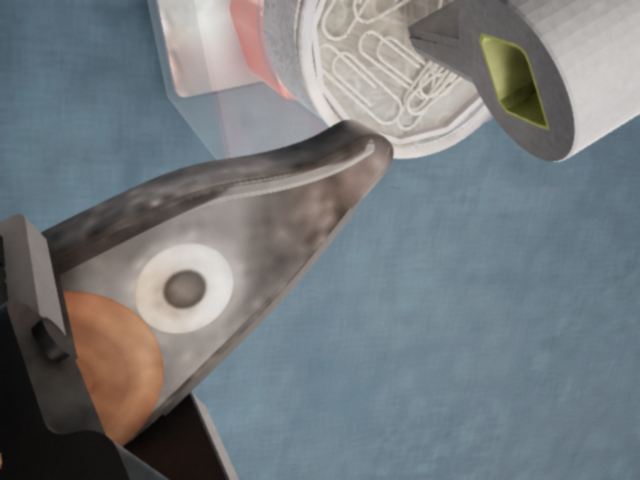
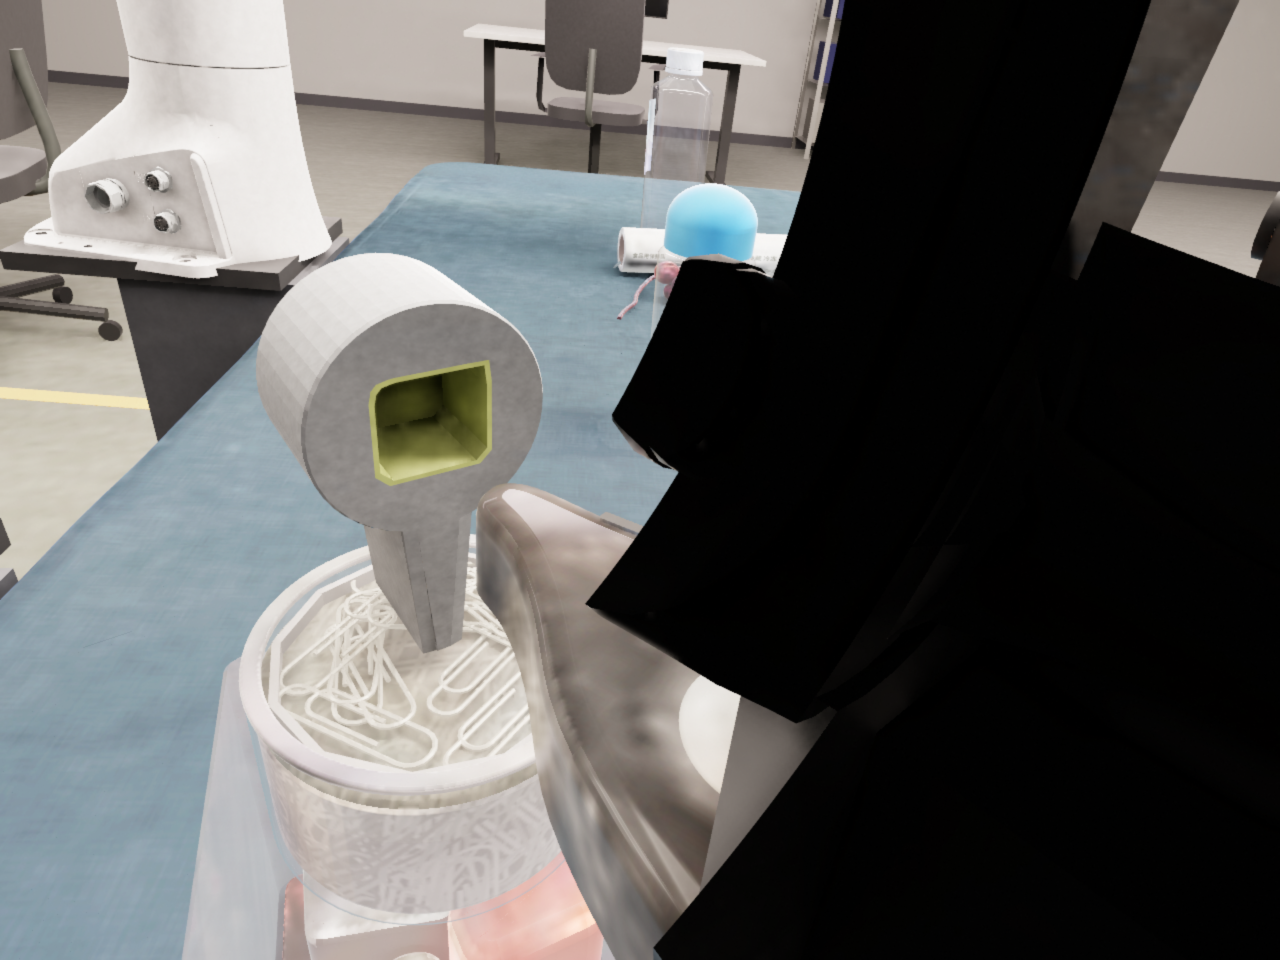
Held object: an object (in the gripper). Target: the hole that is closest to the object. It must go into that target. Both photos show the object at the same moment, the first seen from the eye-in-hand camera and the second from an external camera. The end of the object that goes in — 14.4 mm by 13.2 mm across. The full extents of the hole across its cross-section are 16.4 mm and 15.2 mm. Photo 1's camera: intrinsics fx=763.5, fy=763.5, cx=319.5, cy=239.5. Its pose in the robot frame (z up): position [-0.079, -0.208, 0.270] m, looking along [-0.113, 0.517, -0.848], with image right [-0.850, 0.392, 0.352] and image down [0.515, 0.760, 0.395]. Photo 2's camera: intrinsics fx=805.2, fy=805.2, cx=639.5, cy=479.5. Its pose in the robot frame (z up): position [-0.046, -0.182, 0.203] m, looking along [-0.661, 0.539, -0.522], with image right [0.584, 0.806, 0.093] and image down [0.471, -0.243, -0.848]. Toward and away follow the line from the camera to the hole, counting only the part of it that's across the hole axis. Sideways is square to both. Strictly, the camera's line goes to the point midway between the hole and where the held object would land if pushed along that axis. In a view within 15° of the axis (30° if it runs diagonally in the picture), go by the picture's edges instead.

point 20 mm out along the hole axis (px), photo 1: (424, 133)
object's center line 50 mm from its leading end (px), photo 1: (149, 300)

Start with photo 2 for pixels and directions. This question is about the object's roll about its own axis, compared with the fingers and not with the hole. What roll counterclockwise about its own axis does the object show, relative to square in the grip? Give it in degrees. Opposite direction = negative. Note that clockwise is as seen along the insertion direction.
0.1
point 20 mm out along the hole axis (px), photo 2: (501, 492)
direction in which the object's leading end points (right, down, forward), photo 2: [-0.65, -0.42, 0.63]
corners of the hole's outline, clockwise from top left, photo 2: (372, 385), (486, 364), (487, 457), (381, 483)
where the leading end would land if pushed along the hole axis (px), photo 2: (395, 421)
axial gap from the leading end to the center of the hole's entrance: 28.7 mm
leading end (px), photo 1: (378, 135)

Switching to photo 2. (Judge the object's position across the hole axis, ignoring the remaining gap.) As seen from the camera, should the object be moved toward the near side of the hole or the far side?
far

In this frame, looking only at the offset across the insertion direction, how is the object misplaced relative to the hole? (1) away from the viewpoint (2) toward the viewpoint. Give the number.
2
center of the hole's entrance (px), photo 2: (434, 424)
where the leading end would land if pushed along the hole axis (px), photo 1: (509, 57)

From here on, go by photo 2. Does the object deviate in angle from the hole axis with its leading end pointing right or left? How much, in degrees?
left, 4.9°
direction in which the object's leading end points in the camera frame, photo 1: [0.80, -0.59, 0.10]
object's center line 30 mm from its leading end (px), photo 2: (673, 684)
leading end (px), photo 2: (493, 529)
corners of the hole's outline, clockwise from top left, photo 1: (479, 35), (524, 50), (547, 128), (502, 107)
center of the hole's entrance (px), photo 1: (512, 81)
